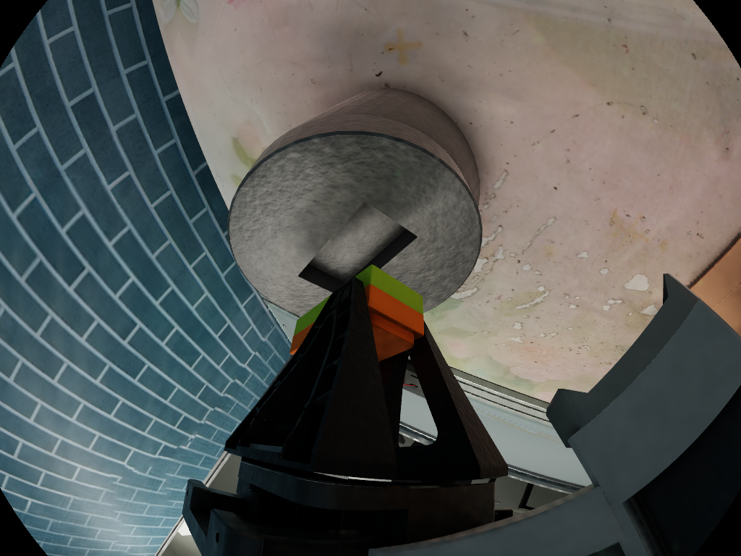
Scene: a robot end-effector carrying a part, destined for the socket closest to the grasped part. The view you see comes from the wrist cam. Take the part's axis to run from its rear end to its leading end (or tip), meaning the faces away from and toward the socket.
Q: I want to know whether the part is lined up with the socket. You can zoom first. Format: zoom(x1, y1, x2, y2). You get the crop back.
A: zoom(240, 160, 490, 410)
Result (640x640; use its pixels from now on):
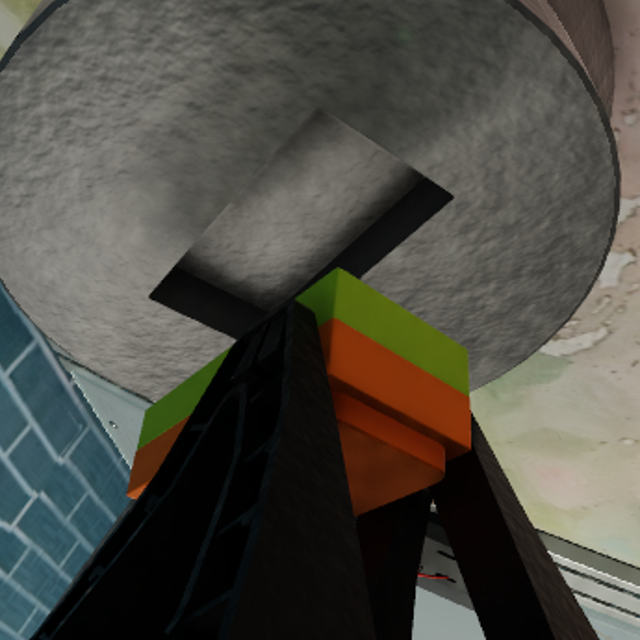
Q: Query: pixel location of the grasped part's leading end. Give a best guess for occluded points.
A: (291, 384)
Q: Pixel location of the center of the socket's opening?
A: (289, 250)
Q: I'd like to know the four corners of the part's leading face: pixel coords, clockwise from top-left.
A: (144, 410), (338, 265), (469, 350), (259, 464)
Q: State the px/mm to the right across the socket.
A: 4.5
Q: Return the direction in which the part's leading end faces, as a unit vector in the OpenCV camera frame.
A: [0.07, -0.76, 0.64]
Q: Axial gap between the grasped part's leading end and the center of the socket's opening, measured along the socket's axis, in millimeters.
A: 36.3 mm
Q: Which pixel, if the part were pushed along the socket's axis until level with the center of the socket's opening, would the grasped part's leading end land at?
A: (297, 250)
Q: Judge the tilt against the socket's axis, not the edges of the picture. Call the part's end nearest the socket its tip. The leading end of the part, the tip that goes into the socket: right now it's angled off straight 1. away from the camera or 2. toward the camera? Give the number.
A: 2
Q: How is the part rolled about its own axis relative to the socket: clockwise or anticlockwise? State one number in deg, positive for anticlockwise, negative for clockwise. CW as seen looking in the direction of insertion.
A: -2
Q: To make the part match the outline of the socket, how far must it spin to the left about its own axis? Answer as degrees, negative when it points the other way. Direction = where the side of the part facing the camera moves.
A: +2
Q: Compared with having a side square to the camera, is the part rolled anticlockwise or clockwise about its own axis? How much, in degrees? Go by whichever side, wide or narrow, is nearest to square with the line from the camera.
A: clockwise, 34°
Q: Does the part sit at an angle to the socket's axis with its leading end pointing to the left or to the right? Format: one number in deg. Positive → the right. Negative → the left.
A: +4
